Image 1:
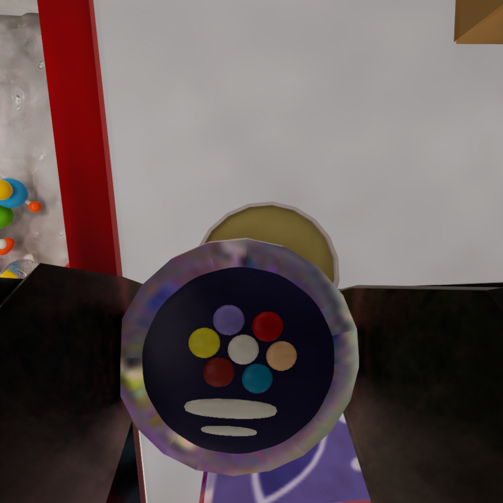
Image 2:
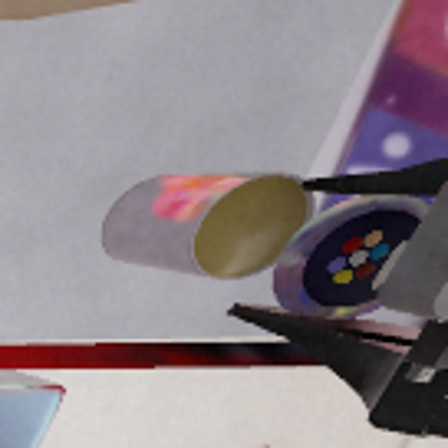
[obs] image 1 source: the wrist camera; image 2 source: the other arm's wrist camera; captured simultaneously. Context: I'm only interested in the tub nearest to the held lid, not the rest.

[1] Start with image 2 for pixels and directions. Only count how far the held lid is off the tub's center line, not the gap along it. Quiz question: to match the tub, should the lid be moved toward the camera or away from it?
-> Toward it

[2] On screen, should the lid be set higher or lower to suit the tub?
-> higher
